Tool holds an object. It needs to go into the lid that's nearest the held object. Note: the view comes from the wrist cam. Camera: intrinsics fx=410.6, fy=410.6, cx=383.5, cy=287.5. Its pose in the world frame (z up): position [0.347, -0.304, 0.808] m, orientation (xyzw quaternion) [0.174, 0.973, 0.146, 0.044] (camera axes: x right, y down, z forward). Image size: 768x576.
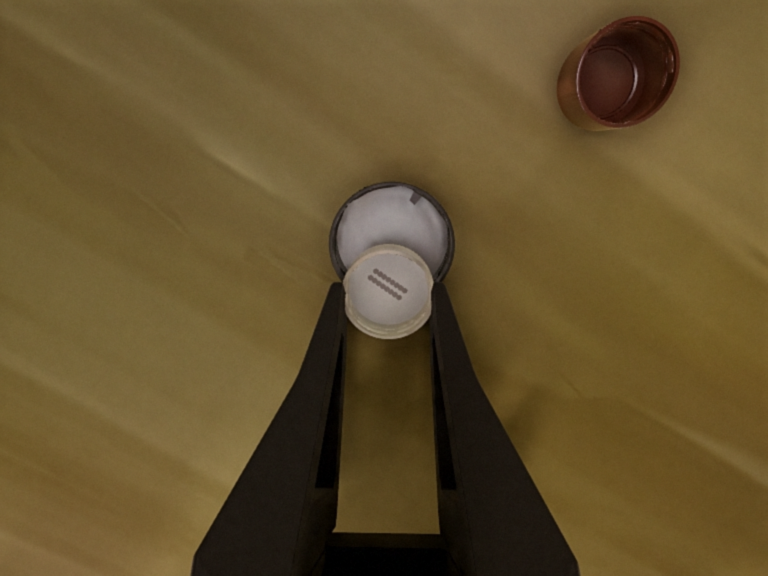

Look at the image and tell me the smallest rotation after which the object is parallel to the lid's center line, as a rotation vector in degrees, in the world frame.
[0, 0, 0]

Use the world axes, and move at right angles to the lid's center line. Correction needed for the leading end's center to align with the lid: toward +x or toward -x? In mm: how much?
-x, 5.5 mm

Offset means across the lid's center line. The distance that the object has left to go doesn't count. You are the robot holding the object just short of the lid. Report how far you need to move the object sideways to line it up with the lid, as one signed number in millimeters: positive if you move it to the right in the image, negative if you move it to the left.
+0.8 mm

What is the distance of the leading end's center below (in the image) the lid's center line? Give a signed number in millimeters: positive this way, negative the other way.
13.3

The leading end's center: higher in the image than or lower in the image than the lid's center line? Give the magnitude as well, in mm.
Lower, 13.3 mm

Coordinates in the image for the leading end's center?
(388, 286)

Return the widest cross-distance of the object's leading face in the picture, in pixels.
87 px

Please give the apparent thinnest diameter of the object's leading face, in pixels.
83 px

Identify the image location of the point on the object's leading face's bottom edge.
(388, 326)

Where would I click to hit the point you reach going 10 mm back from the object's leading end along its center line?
(388, 295)

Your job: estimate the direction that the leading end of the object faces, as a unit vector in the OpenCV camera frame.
[0.03, -0.30, 0.95]

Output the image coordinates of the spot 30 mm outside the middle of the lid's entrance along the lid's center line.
(389, 269)

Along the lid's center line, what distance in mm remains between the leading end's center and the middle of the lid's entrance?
Can't tell exactly from nearly end-on: roughly 0 to 8 mm. A look from the side would settle it.

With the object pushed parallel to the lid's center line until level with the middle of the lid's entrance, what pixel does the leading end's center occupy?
(388, 284)

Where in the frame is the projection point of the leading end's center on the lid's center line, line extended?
(391, 248)
